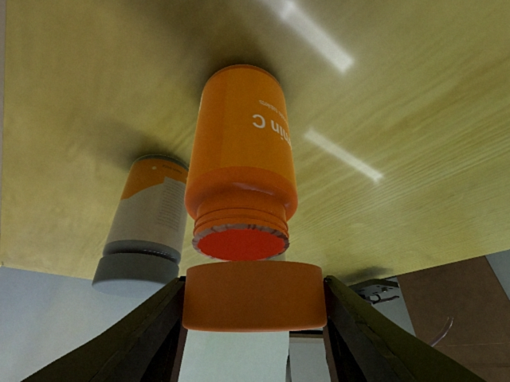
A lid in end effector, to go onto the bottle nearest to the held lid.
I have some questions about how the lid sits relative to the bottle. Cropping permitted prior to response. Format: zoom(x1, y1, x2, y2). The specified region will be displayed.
zoom(140, 150, 350, 360)
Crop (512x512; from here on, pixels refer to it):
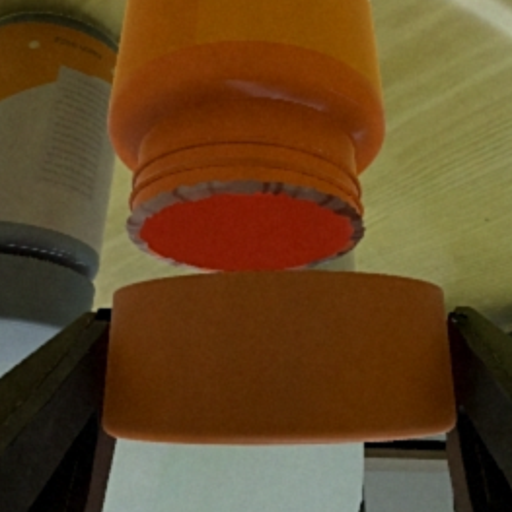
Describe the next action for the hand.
Tilt the lid's rear end 10° closer to the camera, pivoting on its leading end. Move the lid 5.1 mm left and 3.0 mm farther from the camera. Then guide it straight on.
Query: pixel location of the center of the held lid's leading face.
x=278, y=295
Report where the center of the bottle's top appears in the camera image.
x=246, y=238
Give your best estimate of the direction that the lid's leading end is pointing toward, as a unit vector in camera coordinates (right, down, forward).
[-0.01, -0.91, 0.42]
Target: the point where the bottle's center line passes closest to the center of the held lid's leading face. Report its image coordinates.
x=246, y=301
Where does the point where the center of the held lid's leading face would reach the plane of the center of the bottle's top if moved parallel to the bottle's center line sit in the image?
x=277, y=231
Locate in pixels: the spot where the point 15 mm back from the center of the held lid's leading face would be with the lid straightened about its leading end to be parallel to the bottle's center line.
x=280, y=401
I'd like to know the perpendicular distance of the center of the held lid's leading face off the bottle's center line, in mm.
6.0 mm
